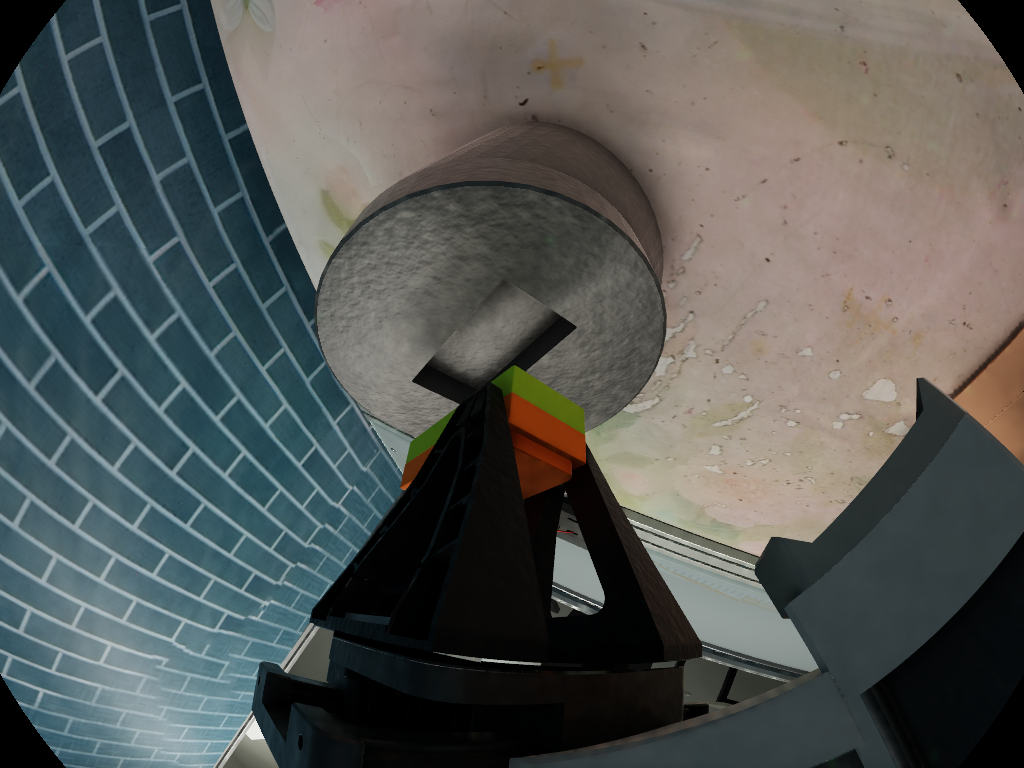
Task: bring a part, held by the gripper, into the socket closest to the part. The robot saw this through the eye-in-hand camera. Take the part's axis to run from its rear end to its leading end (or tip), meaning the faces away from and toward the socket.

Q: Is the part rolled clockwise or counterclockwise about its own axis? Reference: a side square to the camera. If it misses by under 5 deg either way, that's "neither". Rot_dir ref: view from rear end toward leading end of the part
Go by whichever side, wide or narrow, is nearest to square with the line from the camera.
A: clockwise

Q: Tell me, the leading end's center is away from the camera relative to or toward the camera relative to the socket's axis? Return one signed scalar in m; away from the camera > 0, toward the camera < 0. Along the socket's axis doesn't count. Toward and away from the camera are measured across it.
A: 0.0001

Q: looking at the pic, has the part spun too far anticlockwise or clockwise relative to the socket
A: clockwise

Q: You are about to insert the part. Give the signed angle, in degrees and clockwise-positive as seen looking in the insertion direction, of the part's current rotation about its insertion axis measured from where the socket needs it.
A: +2°

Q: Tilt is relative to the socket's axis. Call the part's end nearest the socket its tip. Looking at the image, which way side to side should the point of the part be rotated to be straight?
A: Left

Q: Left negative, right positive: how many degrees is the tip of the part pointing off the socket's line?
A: 4°

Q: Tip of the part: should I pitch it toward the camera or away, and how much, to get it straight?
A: Away, 2°

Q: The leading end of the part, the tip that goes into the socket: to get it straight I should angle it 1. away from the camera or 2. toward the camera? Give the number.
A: 1
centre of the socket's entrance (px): (487, 355)
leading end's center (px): (489, 428)
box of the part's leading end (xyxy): [409, 364, 585, 471]
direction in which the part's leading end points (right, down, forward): [0.07, -0.76, 0.64]
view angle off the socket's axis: 44 deg
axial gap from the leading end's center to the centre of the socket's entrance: 0.0363 m
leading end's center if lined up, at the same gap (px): (483, 427)
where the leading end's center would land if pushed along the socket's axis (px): (492, 356)
